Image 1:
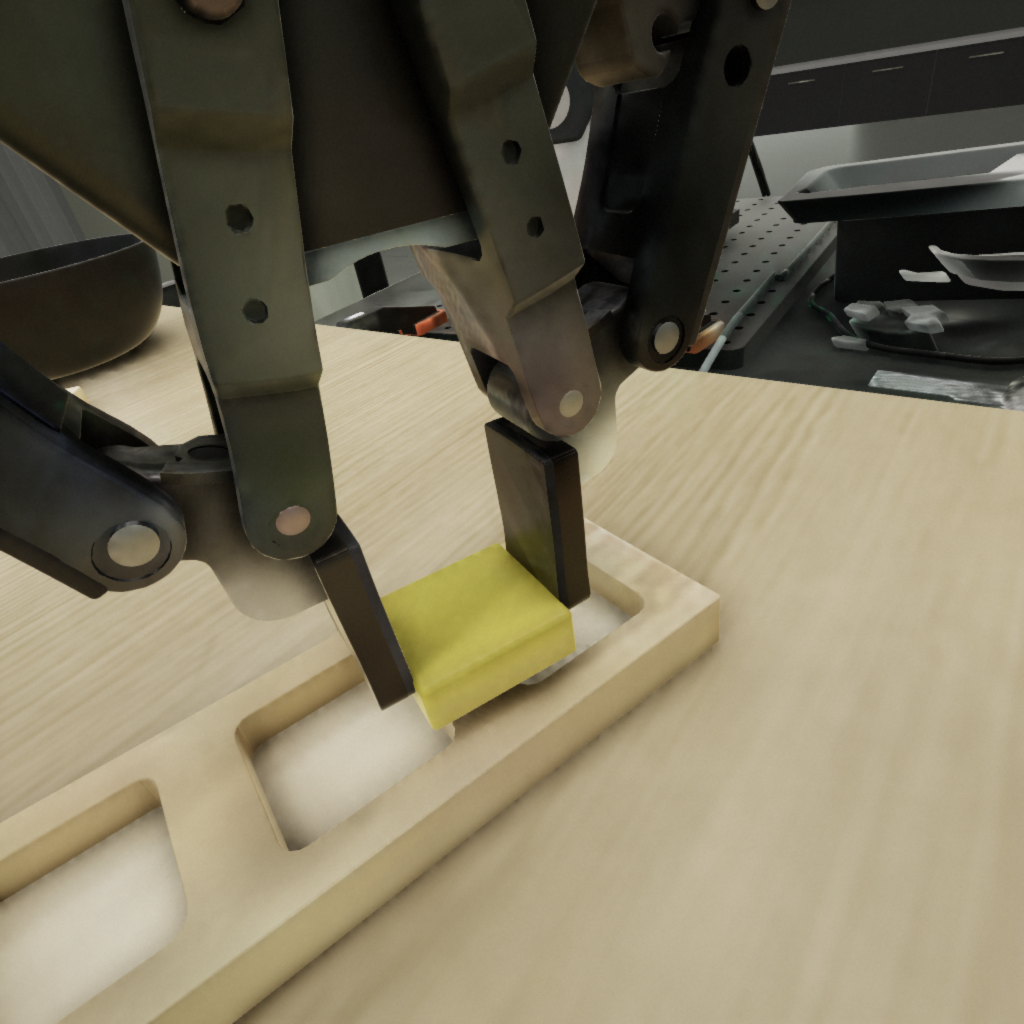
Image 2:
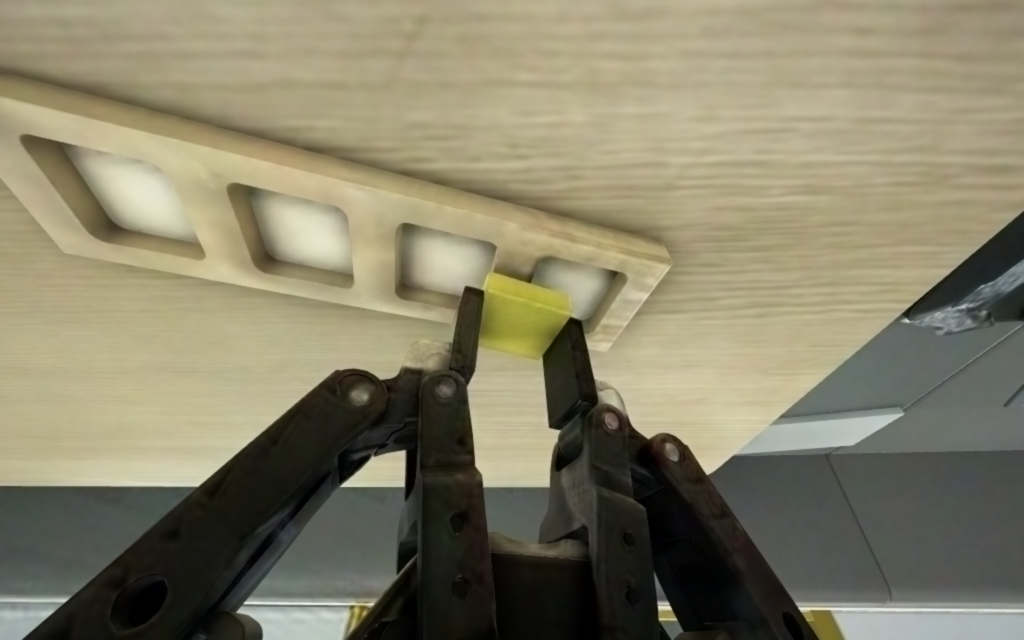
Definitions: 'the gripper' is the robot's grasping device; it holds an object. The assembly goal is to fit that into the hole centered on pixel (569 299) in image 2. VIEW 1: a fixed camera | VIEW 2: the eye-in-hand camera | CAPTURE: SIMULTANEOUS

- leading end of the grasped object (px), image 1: [474, 645]
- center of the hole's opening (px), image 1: [540, 603]
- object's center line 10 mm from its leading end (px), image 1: [465, 610]
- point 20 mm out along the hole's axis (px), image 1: [528, 534]
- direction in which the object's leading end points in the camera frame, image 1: [0.15, 0.82, 0.55]
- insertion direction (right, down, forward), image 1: [0.15, 0.82, 0.55]
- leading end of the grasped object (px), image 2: [516, 309]
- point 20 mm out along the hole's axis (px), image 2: [576, 337]
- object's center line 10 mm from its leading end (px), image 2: [516, 328]
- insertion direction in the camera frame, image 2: [0.01, -0.72, 0.70]
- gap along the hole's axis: 5.8 mm
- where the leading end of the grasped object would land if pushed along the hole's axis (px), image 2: [516, 299]
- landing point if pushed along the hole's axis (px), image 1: [479, 665]
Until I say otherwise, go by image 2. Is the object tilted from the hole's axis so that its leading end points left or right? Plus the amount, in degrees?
0 degrees
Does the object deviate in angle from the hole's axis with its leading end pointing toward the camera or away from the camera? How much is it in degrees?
0 degrees
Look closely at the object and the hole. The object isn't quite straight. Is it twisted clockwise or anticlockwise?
clockwise
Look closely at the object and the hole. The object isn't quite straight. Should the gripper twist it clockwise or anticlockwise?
anticlockwise
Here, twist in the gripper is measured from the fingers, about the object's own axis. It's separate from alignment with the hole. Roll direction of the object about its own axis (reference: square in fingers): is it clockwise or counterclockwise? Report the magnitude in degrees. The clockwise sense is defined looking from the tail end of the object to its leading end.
0 degrees
